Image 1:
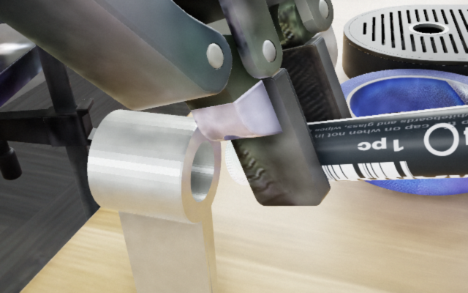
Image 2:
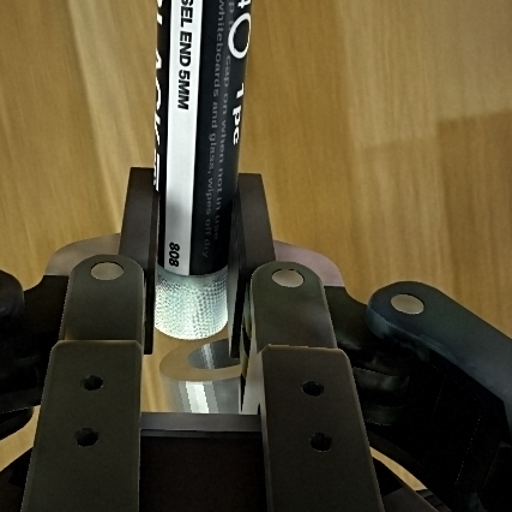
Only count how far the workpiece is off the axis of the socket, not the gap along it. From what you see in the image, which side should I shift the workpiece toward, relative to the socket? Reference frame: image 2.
The right
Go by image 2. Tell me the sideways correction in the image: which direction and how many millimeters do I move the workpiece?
Right, 7.0 mm
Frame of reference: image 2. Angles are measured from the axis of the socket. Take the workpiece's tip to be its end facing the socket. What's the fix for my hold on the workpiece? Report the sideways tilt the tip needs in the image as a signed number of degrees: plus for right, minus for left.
13°
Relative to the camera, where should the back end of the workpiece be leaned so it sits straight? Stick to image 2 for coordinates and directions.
Away from the camera
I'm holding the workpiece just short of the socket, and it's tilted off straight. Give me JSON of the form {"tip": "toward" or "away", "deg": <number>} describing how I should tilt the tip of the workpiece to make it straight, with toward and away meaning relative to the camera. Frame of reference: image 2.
{"tip": "toward", "deg": 22}
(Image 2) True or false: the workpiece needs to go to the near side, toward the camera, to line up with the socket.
False
